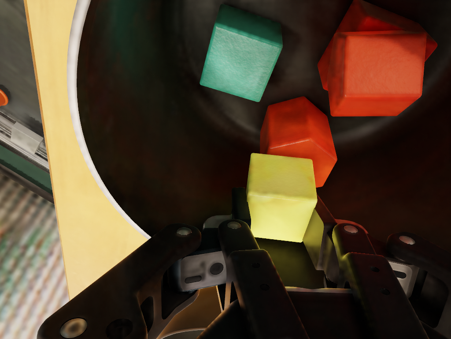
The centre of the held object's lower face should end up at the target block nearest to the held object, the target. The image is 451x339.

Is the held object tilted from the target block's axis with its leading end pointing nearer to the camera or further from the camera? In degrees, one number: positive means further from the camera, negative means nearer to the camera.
1

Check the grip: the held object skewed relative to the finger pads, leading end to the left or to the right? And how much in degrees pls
right, 5°

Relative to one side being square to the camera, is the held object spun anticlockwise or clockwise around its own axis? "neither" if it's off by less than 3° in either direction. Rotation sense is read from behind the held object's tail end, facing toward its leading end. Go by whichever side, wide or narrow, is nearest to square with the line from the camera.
clockwise

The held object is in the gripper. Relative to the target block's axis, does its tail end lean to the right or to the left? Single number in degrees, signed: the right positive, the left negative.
-1

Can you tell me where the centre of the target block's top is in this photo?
(297, 168)

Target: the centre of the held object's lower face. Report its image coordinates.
(276, 178)

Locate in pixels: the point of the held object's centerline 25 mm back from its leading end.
(276, 215)

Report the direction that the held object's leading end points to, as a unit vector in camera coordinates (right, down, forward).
[0.11, -0.69, 0.72]

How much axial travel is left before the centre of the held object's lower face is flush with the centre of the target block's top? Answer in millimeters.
6.8 mm

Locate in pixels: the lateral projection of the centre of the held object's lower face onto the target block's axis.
(298, 177)

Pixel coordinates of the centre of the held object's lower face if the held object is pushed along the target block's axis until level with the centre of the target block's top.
(276, 169)
